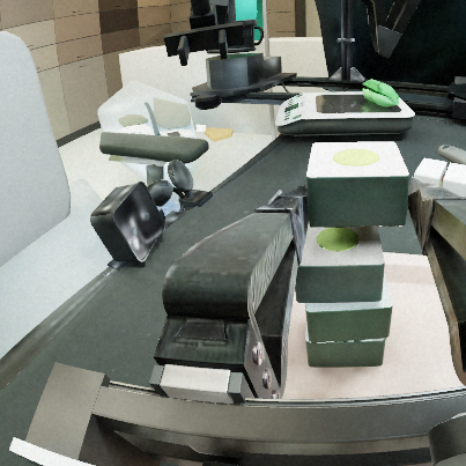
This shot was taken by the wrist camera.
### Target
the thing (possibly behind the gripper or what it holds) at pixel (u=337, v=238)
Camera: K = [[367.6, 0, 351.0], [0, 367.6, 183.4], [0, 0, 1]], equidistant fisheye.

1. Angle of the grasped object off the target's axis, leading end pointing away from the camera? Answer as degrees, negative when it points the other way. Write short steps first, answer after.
Leading end at (355, 204)
20 mm back along its center line: (356, 159)
If it were straight, that would be at (356, 160)
The difference has a component of 0.2 px away from the camera
At about 0.97 px/mm, that's 0.2 / 0.97 = 0.2 mm
Its rear end leans asin(0.2 / 20) = 1° that way, so its leading end points towards the camera
So: -1
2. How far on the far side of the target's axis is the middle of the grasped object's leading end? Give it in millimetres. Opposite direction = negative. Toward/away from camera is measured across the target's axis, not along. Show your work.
Leading end at (355, 204), target at (337, 238)
Gap along the axis ≈ 14.6 mm
Pushed straight on, it lands at (355, 233)
Its miss has a component of 4.5 px away from the camera
Scale that way ≈ 1.29 px/mm
Offset = 4.5 / 1.29 = 3.5 mm
So: +3.5
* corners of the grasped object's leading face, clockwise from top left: (314, 185), (393, 184), (406, 226), (309, 228)
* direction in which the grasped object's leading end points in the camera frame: [0.00, 0.90, 0.43]
